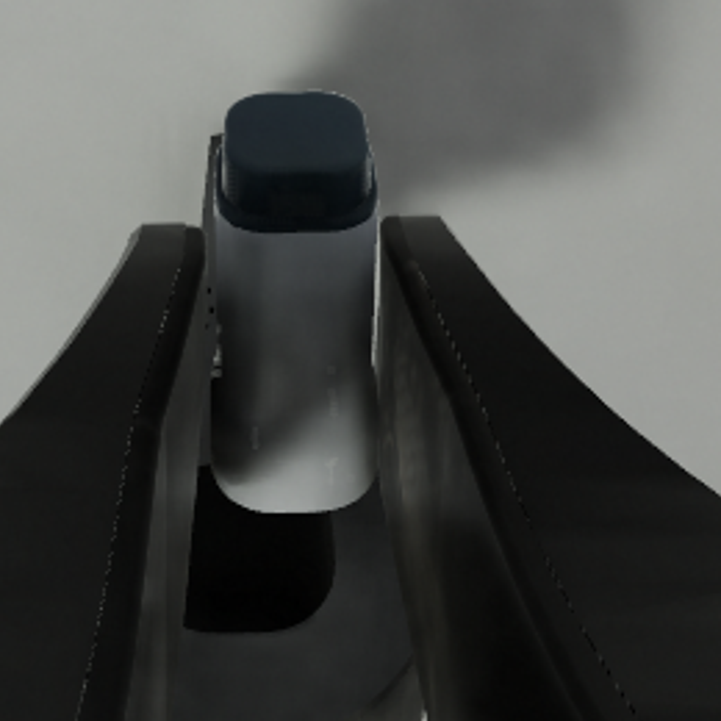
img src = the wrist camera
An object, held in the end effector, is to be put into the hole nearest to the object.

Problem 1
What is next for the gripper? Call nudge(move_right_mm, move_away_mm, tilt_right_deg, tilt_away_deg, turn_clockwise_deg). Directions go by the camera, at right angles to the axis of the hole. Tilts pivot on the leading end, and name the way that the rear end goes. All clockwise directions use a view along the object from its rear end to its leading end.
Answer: nudge(-5.0, -0.1, 1, -2, 0)
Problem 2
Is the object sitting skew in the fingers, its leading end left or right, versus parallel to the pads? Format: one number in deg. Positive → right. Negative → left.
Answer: +0.7
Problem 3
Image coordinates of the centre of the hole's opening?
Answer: [239, 542]
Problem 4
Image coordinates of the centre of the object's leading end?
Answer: [293, 442]
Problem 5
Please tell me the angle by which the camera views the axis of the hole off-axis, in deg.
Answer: 35.3°
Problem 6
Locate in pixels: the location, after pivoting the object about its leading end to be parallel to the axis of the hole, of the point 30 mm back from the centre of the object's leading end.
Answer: [302, 195]
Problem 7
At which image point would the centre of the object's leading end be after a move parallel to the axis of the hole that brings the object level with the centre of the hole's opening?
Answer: [290, 542]
